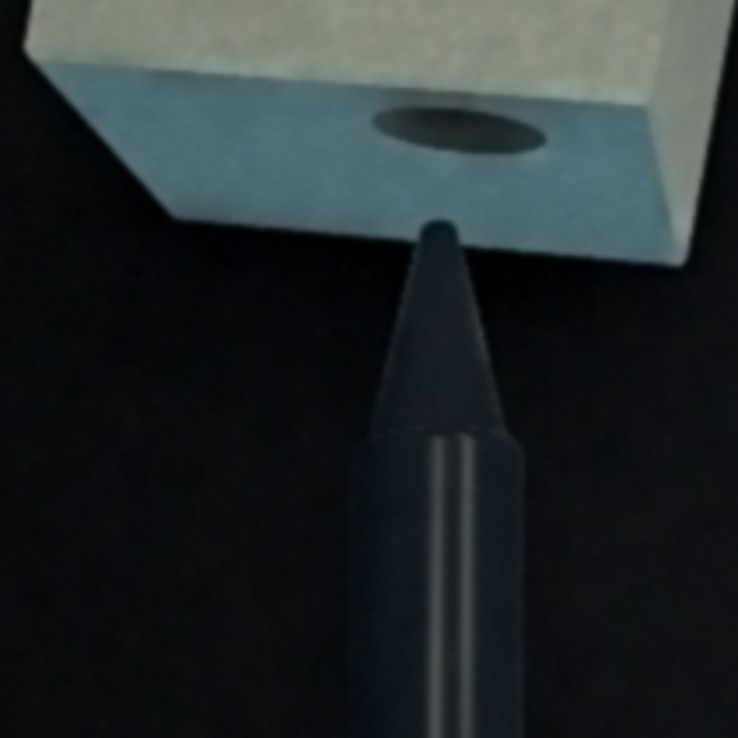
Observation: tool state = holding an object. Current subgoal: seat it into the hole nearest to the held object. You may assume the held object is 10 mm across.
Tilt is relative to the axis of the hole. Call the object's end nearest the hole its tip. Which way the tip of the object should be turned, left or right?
It should be turned to the right.

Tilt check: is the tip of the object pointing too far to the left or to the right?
left

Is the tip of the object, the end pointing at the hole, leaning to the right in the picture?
No

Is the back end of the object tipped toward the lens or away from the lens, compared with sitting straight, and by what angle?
Toward the lens, 8°

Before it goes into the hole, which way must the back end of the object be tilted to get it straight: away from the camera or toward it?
The back end must be tilted 8° away from the camera.

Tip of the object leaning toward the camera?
No

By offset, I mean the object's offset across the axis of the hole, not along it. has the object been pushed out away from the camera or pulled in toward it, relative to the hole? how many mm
pulled in toward the camera, 6.3 mm

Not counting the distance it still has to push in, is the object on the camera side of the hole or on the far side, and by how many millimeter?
On the camera side, 6.3 mm.
